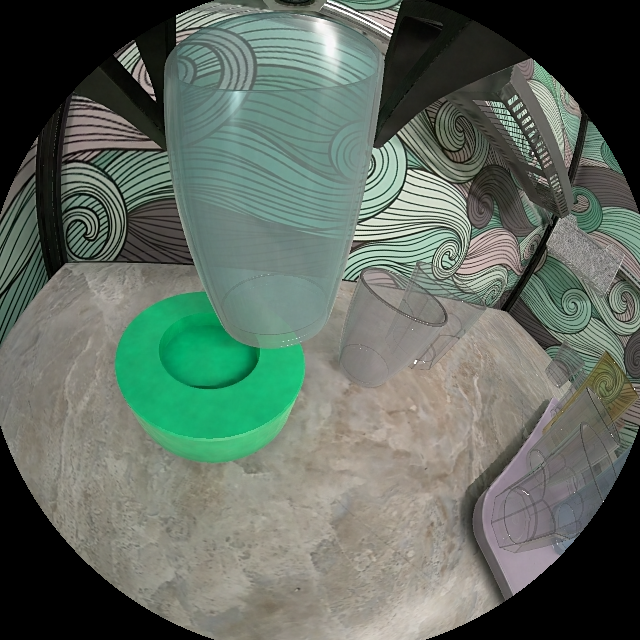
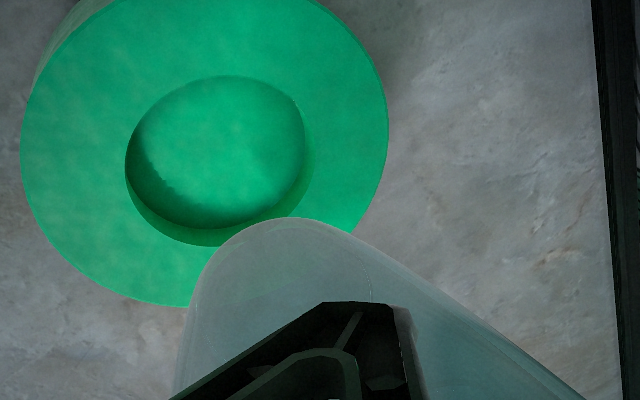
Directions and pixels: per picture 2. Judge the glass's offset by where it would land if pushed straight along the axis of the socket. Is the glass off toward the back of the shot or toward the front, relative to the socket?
Toward the back

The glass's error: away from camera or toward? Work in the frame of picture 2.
Away from the camera.

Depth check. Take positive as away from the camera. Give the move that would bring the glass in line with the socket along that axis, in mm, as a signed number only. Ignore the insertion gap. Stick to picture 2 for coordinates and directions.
-34

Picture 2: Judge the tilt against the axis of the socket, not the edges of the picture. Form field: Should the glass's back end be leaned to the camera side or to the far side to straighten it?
The back end should be leaned 15° to the far side.

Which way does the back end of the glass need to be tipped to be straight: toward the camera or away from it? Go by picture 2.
The back end needs to be tipped away from the camera.
